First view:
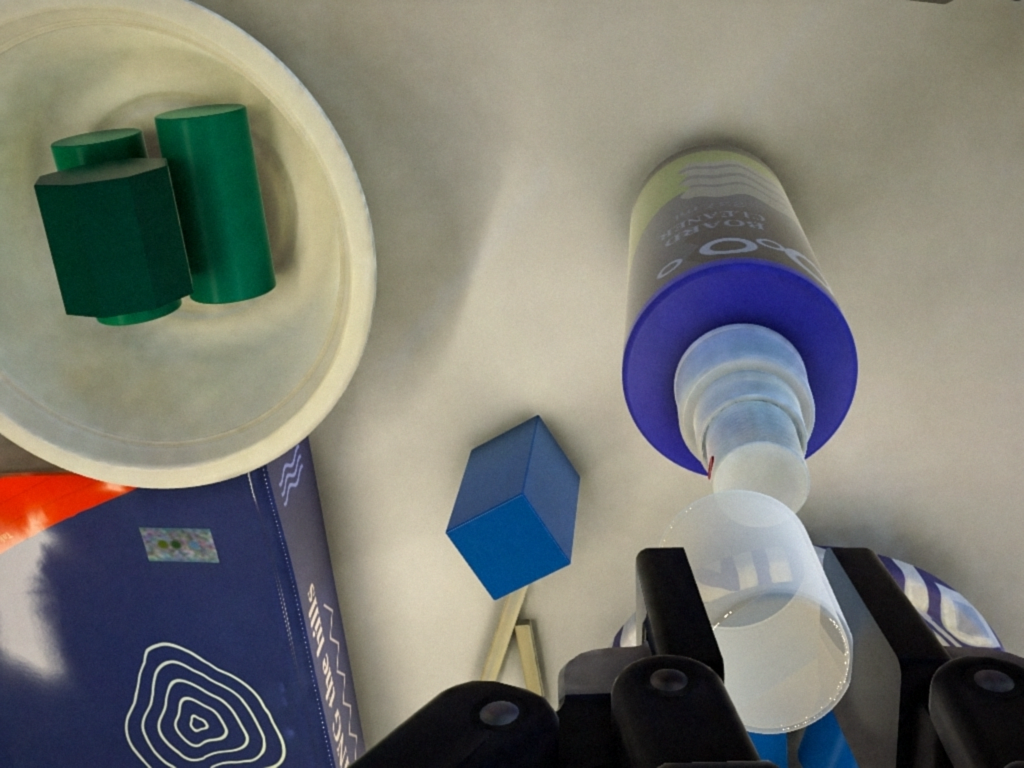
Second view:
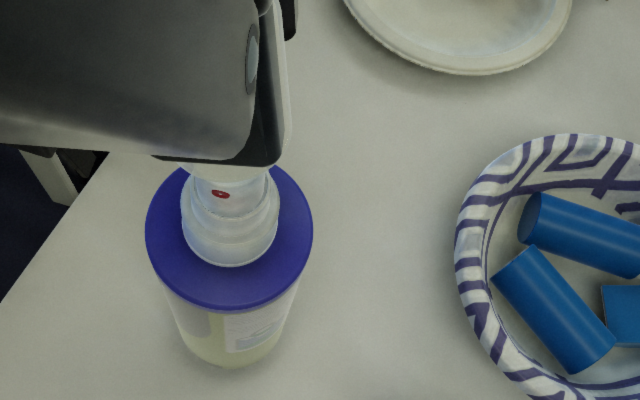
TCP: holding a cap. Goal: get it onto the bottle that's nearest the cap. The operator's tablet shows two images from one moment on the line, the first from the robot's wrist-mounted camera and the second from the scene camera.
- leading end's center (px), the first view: [733, 561]
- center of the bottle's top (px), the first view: [760, 486]
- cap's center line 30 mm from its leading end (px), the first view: [772, 660]
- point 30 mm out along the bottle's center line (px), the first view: [777, 577]
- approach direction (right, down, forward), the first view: [0.11, -0.38, 0.92]
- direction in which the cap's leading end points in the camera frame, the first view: [0.01, -0.29, 0.96]
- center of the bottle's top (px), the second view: [229, 153]
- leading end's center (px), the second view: [228, 128]
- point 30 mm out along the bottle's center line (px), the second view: [229, 85]
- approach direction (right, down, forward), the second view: [-0.12, 0.36, 0.92]
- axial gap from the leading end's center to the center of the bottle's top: 0.025 m
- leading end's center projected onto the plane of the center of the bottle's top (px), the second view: [229, 178]
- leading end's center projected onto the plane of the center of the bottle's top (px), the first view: [724, 488]

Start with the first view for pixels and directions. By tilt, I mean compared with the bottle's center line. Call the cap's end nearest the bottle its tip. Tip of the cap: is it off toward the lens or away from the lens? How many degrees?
Away from the lens, 5°

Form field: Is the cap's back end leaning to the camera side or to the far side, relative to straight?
The back end leans 5° to the camera side.

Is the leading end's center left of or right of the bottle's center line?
left

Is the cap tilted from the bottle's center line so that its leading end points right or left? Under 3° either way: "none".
left

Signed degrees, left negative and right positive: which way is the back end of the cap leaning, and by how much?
+7°

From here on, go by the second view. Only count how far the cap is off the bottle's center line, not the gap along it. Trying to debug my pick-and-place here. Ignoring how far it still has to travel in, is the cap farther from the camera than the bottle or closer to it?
Closer

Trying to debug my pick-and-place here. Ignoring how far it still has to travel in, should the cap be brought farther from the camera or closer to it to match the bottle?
Farther
